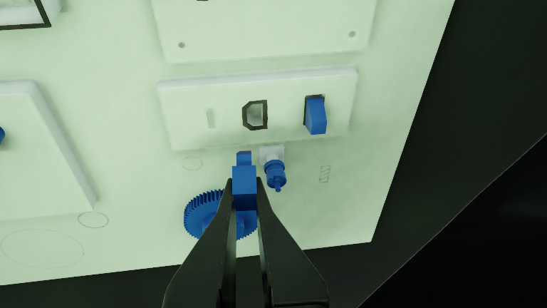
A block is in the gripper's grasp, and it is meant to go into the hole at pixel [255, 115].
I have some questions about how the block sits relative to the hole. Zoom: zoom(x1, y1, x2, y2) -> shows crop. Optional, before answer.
zoom(150, 70, 330, 250)
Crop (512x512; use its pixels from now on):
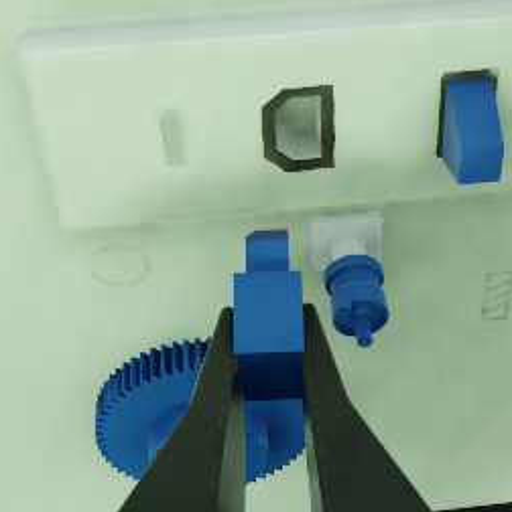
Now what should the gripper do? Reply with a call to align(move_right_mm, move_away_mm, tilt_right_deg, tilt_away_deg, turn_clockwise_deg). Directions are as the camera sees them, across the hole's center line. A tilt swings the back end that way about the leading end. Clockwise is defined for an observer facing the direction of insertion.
align(9.6, 0.9, 4, -13, 0)
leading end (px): (267, 252)
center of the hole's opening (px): (298, 130)
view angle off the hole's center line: 40°
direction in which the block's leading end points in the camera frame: [-0.06, -0.85, 0.52]
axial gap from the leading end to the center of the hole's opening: 36.1 mm
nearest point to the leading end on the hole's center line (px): (317, 249)
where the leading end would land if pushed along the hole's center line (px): (254, 132)
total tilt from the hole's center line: 13°
